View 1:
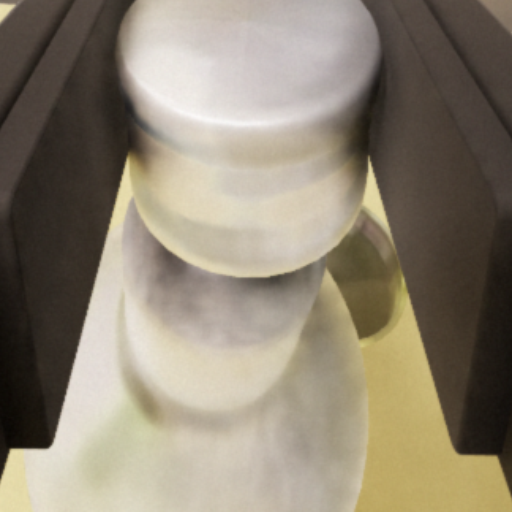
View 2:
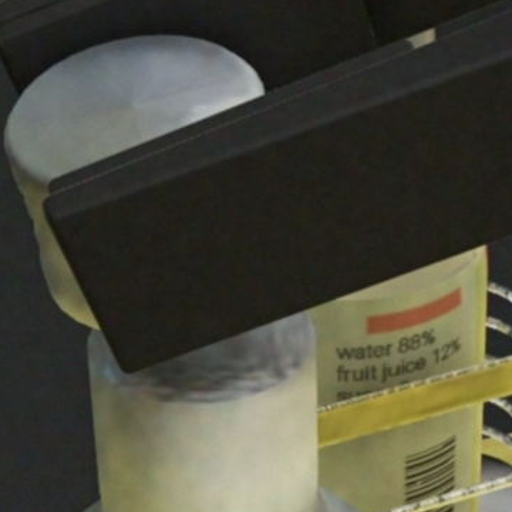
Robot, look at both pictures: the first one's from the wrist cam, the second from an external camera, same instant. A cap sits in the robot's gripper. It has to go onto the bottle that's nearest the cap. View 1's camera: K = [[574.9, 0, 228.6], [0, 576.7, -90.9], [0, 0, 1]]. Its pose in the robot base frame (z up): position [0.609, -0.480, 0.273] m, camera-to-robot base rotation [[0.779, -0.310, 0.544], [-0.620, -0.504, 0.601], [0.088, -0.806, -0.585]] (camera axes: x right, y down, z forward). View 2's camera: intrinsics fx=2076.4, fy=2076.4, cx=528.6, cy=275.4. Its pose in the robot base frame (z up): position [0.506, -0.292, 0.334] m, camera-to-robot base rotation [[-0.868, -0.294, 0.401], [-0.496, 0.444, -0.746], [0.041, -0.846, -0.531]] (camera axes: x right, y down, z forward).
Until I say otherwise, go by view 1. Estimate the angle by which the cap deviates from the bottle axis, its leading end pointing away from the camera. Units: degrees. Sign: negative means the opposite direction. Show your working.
Leading end at (247, 166)
20 mm back along its center line: (247, 38)
If it were straight, that would be at (267, 62)
The difference has a component of 21.4 px away from the camera
At about 7.19 px/mm, that's 21.4 / 7.19 = 3.0 mm
Its upper end leans asin(3.0 / 20) = 9° that way, so its leading end points toward the camera
Answer: -9

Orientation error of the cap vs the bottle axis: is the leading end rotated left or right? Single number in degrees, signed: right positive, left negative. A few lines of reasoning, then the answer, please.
Leading end at (247, 166)
20 mm back along its center line: (247, 38)
If it were straight, that would be at (267, 62)
The difference has a component of 24.0 px left
At about 9.32 px/mm, that's 24.0 / 9.32 = 2.6 mm
Its upper end leans asin(2.6 / 20) = 7° that way, so its leading end points right
Answer: +7

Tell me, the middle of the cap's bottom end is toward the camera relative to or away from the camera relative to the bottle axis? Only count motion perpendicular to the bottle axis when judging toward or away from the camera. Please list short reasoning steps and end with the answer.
View 1: leading end at (247, 166), bottle at (225, 230)
View 2: leading end at (171, 258), bottle at (202, 340)
Let g be the gap along the axis, d the offset away from view 1's camera, and s the offset to the right in view 1
s ≈ 1.3 mm
In view 1 it looks 7.4 mm out along the axis: 0.43 g + 0.9 d - 0.02 s = 7.4
In view 2 it looks 9.8 mm out along the axis: 0.83 g - 0.02 d + 0.56 s = 9.8
Solving: g = 11.0 mm, d = 3.0 mm
Answer: away
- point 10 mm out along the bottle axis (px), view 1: (232, 190)
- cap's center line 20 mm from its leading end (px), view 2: (136, 122)
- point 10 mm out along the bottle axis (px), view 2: (198, 269)
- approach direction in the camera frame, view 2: [-0.04, 0.85, 0.53]
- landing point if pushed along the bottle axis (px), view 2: (176, 336)
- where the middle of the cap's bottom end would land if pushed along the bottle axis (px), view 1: (239, 210)

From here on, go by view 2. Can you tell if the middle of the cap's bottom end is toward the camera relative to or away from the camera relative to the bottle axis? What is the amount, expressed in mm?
away, 1.2 mm

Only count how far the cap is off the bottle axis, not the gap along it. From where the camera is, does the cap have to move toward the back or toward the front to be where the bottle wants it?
front

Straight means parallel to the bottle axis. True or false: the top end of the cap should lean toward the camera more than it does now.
False

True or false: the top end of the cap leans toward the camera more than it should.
True
